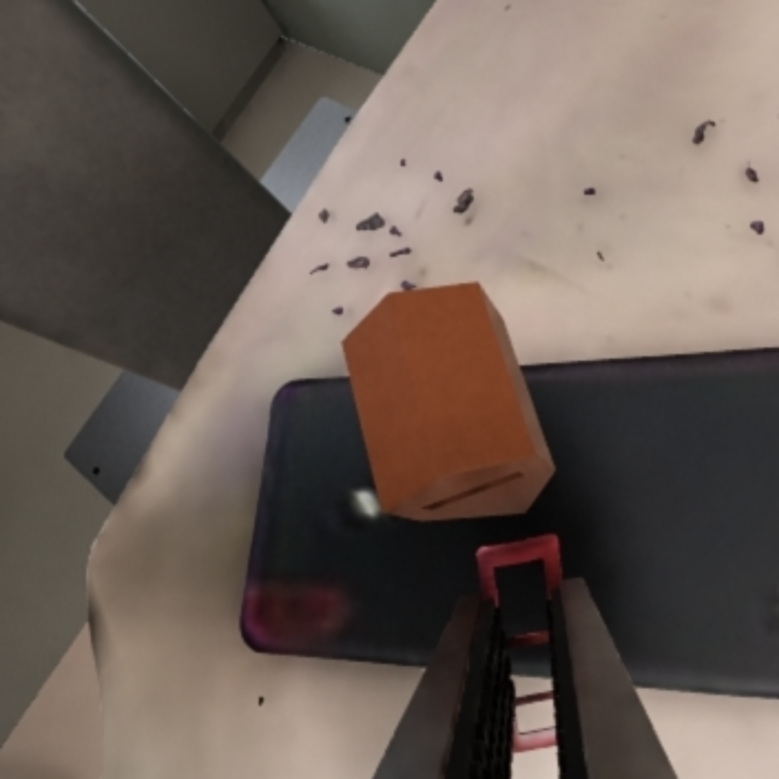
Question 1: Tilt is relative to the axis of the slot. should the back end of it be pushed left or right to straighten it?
right
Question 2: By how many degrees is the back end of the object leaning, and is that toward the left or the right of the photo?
6.3°, toward the left.
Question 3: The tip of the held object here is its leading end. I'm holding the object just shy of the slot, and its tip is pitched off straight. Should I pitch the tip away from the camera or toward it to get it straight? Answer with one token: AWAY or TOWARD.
AWAY
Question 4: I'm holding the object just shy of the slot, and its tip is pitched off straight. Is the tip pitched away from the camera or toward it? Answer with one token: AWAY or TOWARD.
TOWARD
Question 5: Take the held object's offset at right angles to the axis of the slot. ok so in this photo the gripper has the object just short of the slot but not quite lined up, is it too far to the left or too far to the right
too far to the right
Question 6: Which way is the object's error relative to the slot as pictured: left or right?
Right
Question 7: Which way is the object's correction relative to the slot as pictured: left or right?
Left
